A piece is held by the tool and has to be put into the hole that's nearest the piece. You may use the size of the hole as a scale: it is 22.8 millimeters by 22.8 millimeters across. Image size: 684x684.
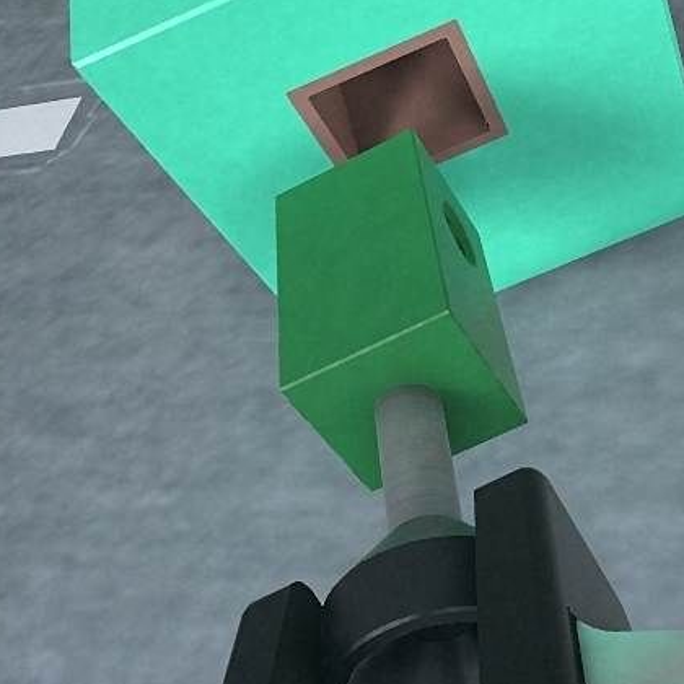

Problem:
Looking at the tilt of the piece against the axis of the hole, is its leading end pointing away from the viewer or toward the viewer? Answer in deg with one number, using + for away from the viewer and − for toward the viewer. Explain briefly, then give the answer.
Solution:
If it were straight, the piece would be seen about 50° from end-on
It's seen about 37° from end-on
Its back end leans 50 - 37 = 13° toward the viewer, so its leading end points away from the viewer
=> 13
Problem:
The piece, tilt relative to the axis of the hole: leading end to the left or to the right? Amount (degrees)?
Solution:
Right, 3°
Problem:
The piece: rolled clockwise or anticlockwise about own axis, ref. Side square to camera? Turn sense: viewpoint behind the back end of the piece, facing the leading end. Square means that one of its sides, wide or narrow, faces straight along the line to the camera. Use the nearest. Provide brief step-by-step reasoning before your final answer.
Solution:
Across its leading end, its midline runs from (313, 247) to (446, 182)
Square to the camera, that would run from (304, 226) to (454, 204)
So it's rolled about 22° anticlockwise
=> Anticlockwise
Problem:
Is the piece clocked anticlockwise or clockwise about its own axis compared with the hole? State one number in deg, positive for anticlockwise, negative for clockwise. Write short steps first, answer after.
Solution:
Across its leading end, its midline runs from (313, 247) to (446, 182)
Matched to the hole, that would run from (310, 243) to (449, 186)
So it's rolled about 5° anticlockwise
=> 5
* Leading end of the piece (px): (379, 215)
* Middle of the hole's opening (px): (403, 114)
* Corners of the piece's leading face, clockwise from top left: (273, 195), (411, 126), (479, 233), (350, 295)
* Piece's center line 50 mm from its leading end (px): (420, 488)
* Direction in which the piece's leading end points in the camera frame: [-0.14, -0.59, 0.80]
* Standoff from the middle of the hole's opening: 19.2 mm
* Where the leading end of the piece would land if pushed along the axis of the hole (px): (355, 123)
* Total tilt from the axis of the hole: 14°
